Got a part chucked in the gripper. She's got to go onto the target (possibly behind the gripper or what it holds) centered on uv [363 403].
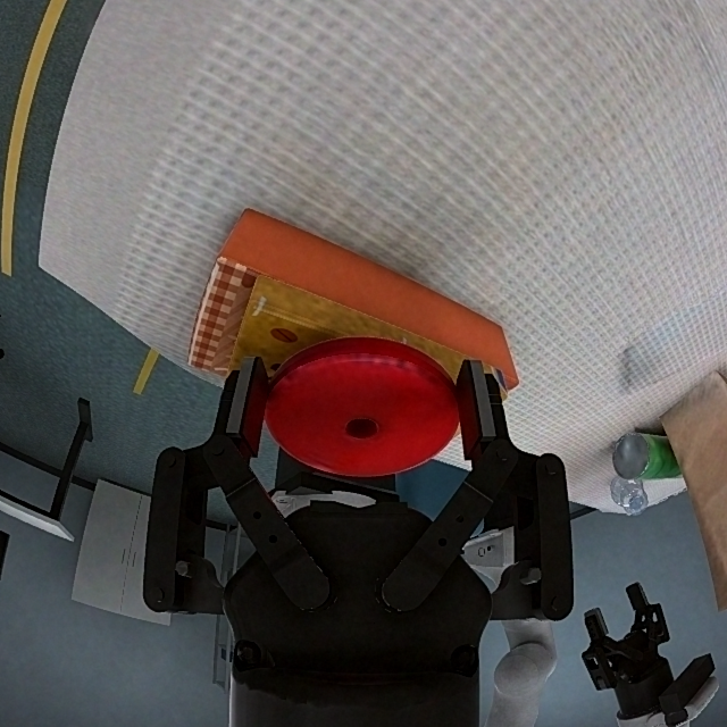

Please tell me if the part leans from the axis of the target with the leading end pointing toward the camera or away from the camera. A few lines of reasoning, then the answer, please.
Leading end at (362, 408)
10 mm back along its center line: (361, 424)
If it were straight, that would be at (362, 425)
The difference has a component of 1.5 px toward the camera
At about 1.02 px/mm, that's 1.5 / 1.02 = 1.5 mm
Its tail end leans asin(1.5 / 10) = 9° that way, so its leading end points away from the camera
=> away
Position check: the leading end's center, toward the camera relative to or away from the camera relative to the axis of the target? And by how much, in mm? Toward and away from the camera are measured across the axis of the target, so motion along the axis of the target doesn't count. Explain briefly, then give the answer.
Leading end at (362, 408), target at (363, 403)
Gap along the axis ≈ 14.4 mm
Pushed straight on, it lands at (362, 384)
Its miss has a component of 19.0 px toward the camera
Scale that way ≈ 1.04 px/mm
Offset = 19.0 / 1.04 = 18.3 mm
=> 18.3 mm toward
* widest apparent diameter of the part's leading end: 186 px
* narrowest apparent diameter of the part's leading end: 124 px
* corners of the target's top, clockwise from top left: (248, 304), (517, 392), (428, 457), (218, 409)
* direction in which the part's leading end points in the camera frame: [0.01, -0.67, 0.74]
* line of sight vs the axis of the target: 57°
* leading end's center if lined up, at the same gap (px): (363, 426)
